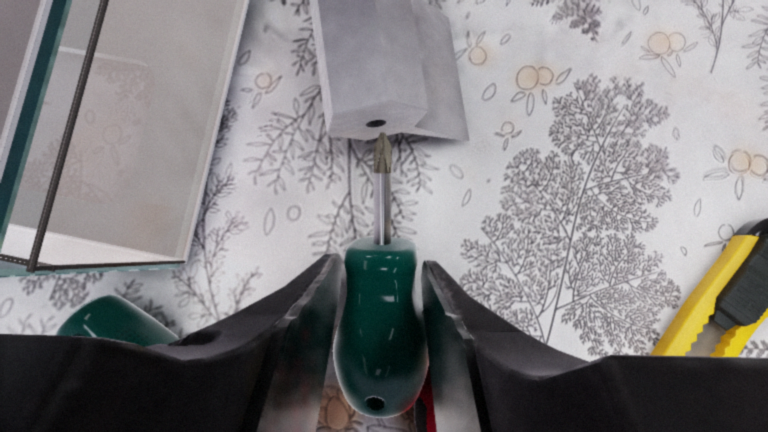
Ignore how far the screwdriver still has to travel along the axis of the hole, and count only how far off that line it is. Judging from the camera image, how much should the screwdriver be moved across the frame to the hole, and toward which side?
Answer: 1.8 mm toward the left
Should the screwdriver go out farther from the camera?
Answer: Yes
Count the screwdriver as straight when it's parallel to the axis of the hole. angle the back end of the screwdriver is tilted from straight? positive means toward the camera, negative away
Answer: -16°
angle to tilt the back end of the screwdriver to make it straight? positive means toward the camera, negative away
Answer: +16°
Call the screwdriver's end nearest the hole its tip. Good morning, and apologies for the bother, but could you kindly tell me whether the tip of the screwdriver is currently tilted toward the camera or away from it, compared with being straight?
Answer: Toward
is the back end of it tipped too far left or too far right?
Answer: left
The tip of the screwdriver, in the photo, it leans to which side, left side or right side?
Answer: right
